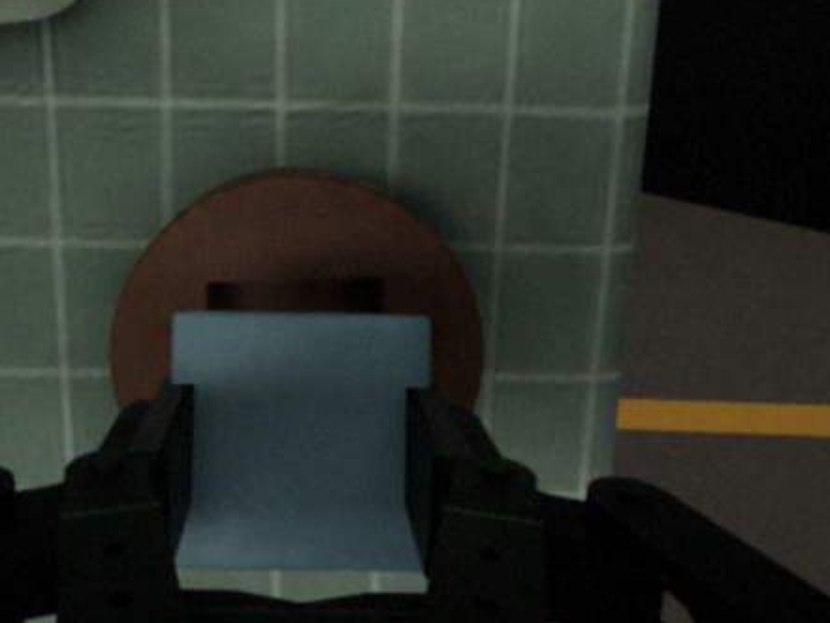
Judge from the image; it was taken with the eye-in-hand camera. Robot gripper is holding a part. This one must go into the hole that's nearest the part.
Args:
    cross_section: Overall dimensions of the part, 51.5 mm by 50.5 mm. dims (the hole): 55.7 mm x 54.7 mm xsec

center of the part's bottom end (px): (297,408)
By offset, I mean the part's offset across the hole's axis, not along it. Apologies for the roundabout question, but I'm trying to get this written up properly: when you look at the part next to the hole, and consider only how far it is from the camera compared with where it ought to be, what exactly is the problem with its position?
It's too close to the camera
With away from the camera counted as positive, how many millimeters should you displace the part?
1.9 mm
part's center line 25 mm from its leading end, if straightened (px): (299,449)
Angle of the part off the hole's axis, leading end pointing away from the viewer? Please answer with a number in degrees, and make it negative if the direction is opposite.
15
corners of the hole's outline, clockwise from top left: (205,282), (383,276), (384,439), (215,445)
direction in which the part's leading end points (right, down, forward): [-0.01, 0.04, 1.00]
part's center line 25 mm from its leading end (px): (298,422)
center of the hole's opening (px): (297,362)
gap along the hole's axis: 42.6 mm
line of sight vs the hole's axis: 19°
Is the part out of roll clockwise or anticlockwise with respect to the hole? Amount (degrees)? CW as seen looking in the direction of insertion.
3° clockwise
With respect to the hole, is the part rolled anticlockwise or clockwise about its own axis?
clockwise
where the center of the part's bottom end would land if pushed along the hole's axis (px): (295,357)
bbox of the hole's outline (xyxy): [205, 276, 384, 445]
